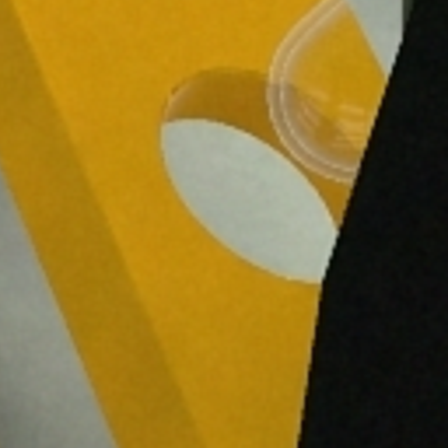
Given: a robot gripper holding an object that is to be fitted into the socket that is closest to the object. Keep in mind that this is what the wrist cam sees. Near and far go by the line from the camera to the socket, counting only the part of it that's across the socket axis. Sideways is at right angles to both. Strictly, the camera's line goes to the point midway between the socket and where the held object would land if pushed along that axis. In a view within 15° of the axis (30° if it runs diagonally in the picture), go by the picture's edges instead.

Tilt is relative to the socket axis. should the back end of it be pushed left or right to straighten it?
left
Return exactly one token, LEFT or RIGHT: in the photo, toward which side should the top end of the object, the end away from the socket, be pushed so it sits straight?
LEFT
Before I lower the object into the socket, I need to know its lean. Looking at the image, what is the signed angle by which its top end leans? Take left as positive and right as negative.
-6°
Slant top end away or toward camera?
toward
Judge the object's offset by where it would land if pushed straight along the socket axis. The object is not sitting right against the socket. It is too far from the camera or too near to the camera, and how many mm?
Too near to the camera, by 8 mm.
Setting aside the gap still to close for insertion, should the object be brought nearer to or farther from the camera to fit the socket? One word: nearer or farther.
farther
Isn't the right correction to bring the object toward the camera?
No
